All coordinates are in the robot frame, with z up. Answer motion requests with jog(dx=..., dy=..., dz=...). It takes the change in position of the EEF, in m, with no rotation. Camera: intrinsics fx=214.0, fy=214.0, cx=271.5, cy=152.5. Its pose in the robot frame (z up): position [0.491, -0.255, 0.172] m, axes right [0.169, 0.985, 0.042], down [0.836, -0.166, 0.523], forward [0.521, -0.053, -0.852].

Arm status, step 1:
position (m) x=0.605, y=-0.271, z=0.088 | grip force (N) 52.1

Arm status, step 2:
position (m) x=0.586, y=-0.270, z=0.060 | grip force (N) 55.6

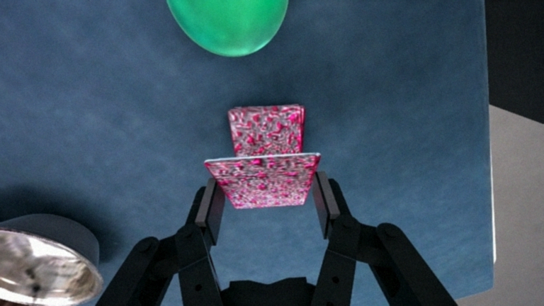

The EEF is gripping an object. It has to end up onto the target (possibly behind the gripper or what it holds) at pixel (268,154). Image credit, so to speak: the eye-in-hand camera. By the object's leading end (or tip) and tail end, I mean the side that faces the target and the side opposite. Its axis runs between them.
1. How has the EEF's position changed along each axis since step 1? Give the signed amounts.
x=-0.019, y=0.001, z=-0.028
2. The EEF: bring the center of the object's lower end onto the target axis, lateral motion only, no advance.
jog(dx=0.001, dy=0.000, dz=0.000)
